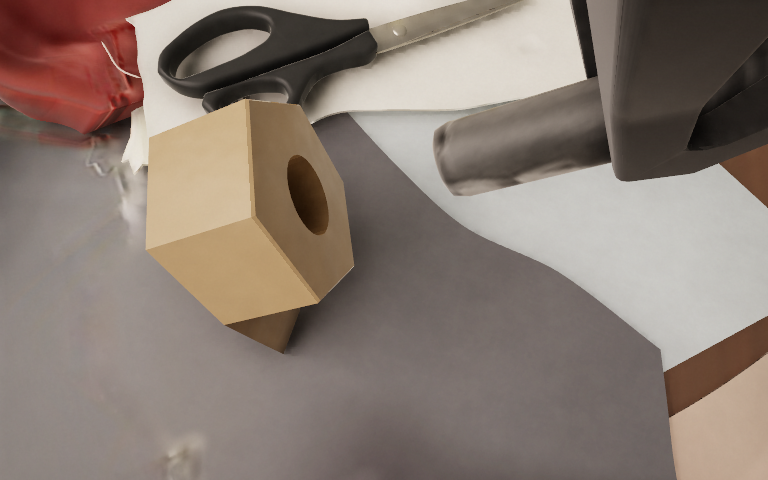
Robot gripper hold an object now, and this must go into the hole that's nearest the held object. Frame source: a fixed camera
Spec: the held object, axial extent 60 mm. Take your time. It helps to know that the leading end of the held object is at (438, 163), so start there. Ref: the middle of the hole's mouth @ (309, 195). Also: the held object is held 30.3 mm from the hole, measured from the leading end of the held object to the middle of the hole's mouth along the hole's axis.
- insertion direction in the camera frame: [-0.93, 0.25, 0.29]

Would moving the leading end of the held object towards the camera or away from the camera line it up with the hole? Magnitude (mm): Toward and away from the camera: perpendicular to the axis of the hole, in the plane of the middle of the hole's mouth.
towards, 2.2 mm
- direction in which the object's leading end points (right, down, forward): [-0.92, 0.21, 0.34]
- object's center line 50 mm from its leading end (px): (708, 89)

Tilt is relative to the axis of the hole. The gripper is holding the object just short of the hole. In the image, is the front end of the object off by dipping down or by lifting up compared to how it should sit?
up

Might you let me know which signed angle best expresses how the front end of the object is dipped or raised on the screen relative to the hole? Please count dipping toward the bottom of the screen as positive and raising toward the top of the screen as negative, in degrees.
-2°

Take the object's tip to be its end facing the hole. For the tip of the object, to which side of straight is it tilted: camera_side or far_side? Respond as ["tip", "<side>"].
["tip", "far_side"]

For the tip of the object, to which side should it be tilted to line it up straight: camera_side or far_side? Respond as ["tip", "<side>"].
["tip", "camera_side"]
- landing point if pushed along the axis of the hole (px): (315, 201)
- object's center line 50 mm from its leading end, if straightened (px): (700, 83)
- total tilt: 4°
